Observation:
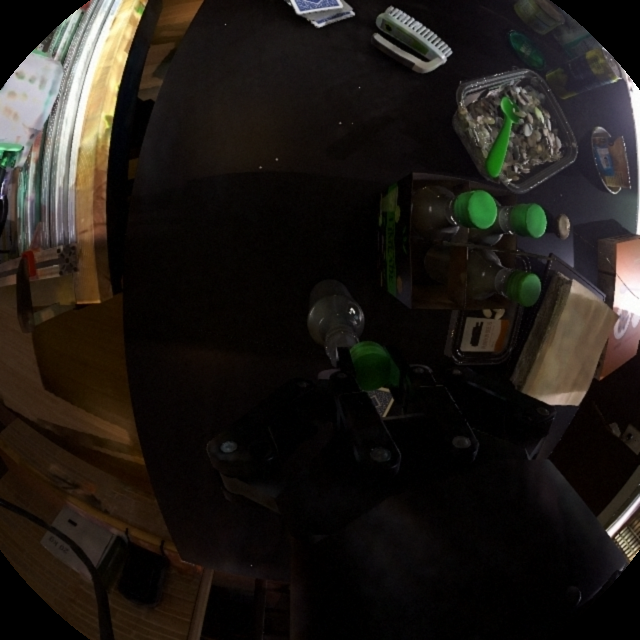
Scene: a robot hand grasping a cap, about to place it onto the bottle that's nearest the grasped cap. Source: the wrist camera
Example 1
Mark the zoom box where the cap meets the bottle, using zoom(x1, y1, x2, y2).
zoom(320, 290, 440, 410)
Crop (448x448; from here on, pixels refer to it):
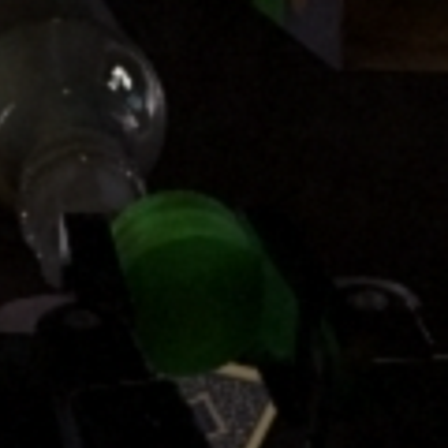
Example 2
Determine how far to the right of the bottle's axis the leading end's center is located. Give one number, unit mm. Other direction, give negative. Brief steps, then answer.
Leading end at [171, 259], bottle at [93, 249]
Gap along the axis ≈ 7.6 mm
Pushed straight on, it lands at [163, 239]
Its miss has a component of 69.8 px to the right
Scale that way ≈ 5.8 px/mm
Offset = 69.8 / 5.8 = 12.0 mm
Final answer: 12.0
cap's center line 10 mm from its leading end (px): [183, 287]
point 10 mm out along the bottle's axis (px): [100, 275]
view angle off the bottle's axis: 27°
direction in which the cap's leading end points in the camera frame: [-0.02, -0.31, 0.95]
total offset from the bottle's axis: 12.3 mm
